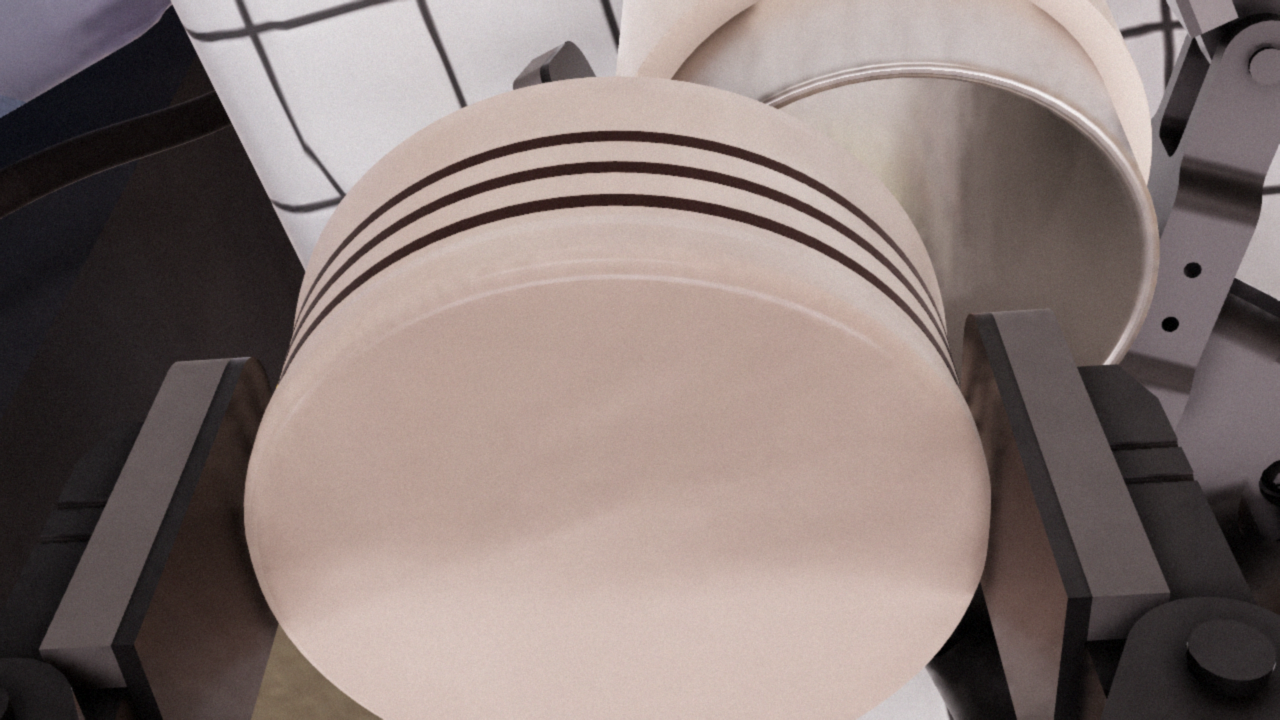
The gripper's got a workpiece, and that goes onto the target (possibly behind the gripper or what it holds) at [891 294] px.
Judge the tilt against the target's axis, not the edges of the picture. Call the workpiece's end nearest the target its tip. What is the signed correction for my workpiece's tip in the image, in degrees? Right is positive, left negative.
2°
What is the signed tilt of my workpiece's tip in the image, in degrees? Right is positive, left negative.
-2°
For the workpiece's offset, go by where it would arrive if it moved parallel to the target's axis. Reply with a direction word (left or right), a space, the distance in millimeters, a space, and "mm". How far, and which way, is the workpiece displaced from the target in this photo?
left 27.7 mm
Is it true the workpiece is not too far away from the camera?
Yes
